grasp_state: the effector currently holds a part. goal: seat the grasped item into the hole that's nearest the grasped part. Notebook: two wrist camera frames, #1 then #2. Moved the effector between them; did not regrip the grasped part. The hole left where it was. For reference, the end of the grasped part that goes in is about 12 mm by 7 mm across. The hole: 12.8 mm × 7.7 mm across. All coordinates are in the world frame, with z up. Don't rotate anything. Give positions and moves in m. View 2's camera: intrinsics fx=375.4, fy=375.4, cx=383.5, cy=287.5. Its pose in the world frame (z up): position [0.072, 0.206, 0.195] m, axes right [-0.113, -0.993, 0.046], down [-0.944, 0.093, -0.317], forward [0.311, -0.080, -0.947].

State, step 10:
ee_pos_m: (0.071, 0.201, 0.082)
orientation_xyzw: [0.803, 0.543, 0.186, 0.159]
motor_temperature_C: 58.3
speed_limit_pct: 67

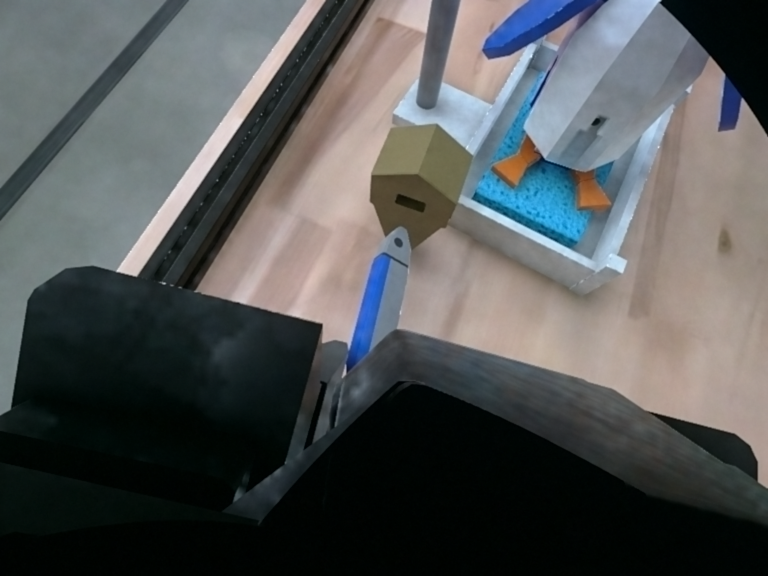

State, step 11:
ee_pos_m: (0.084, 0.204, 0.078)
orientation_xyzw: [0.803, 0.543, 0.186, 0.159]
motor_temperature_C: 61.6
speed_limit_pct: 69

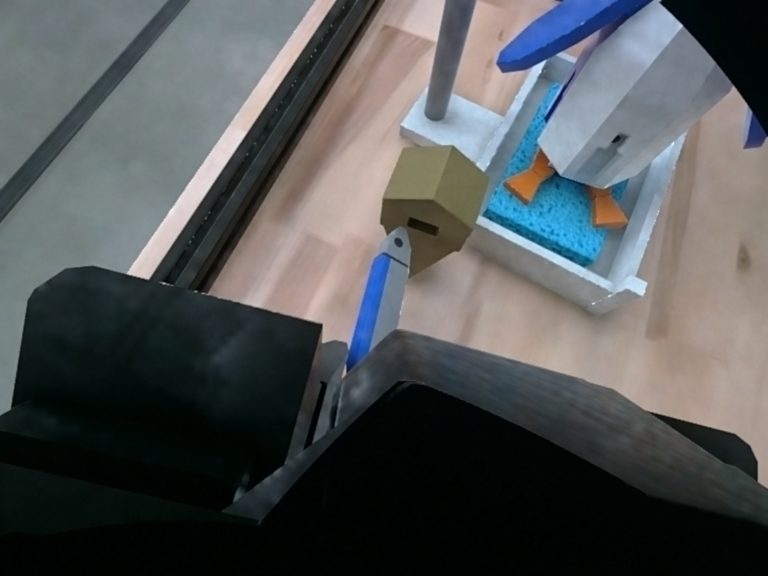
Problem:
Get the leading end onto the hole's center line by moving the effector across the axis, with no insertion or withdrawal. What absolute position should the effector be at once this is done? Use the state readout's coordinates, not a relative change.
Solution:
(0.080, 0.197, 0.076)
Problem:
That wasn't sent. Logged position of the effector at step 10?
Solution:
(0.071, 0.201, 0.082)
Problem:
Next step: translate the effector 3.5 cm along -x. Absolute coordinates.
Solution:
(0.049, 0.204, 0.078)
